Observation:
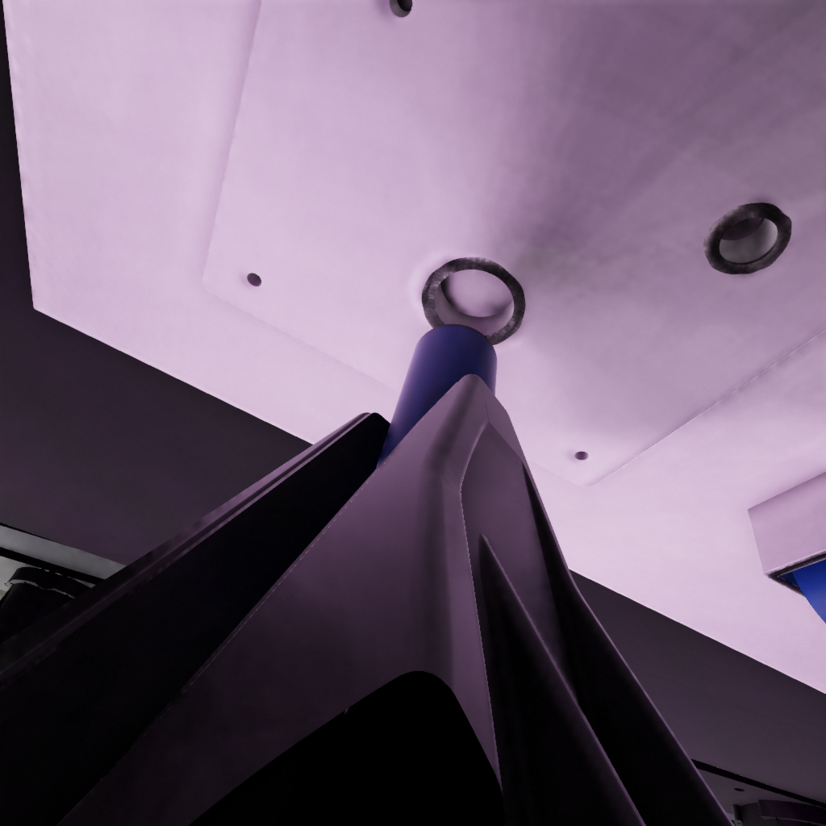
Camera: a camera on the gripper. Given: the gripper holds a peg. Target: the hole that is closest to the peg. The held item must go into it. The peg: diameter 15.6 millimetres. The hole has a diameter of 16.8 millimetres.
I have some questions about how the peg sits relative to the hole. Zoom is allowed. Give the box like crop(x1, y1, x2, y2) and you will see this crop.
crop(390, 250, 570, 430)
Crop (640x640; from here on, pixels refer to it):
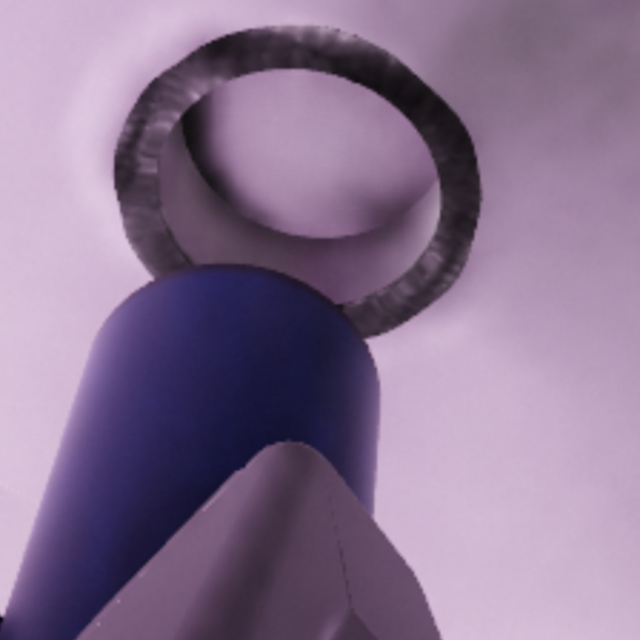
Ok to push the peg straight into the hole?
Not yet. Tilt the peg's tail end 10 degrees further from the camera, pivoting on its leading end. Move the peg 0.8 mm to the right. Then guide it straight in.
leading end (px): [231, 394]
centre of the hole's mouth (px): [296, 198]
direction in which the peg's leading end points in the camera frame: [0.16, -0.58, 0.80]
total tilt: 10 degrees
